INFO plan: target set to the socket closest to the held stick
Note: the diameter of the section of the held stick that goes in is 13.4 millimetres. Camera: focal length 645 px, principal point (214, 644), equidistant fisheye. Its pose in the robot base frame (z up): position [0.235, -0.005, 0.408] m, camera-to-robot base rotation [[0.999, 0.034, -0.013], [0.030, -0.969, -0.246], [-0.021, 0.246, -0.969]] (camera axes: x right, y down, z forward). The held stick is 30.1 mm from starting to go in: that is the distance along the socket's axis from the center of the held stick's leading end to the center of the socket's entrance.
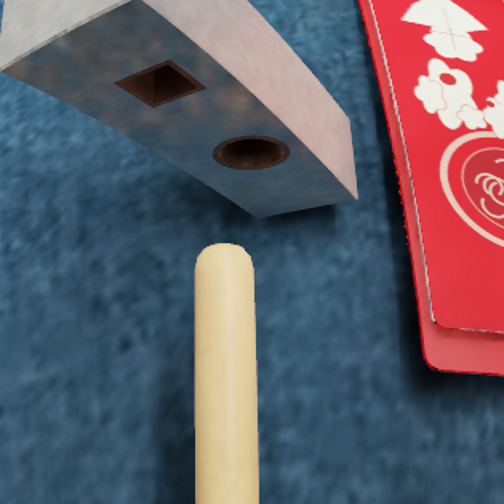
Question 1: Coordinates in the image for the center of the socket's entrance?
(251, 153)
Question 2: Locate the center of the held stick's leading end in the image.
(223, 246)
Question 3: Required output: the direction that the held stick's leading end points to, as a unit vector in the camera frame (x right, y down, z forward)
[-0.01, -0.97, -0.24]
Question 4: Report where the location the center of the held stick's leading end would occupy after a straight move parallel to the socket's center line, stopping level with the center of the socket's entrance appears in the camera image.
(218, 138)
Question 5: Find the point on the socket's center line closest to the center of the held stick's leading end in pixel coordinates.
(257, 257)
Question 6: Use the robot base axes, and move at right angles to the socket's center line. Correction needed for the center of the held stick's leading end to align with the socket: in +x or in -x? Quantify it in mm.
+x, 8 mm
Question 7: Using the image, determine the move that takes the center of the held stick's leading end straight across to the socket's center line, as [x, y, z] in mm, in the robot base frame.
[8.0, 0.6, -8.6]
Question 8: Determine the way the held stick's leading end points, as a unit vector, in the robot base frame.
[-0.04, 1.00, -0.01]
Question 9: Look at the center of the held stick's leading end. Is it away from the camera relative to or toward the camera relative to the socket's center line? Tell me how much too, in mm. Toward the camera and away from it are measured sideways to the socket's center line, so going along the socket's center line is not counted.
toward, 9 mm
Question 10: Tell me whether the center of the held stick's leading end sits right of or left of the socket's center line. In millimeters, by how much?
left, 8 mm
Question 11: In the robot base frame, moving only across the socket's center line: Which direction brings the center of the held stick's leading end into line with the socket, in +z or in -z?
-z
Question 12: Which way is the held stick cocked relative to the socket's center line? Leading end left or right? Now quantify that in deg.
right, 1°
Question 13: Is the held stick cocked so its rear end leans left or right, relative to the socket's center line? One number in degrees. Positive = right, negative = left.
-1
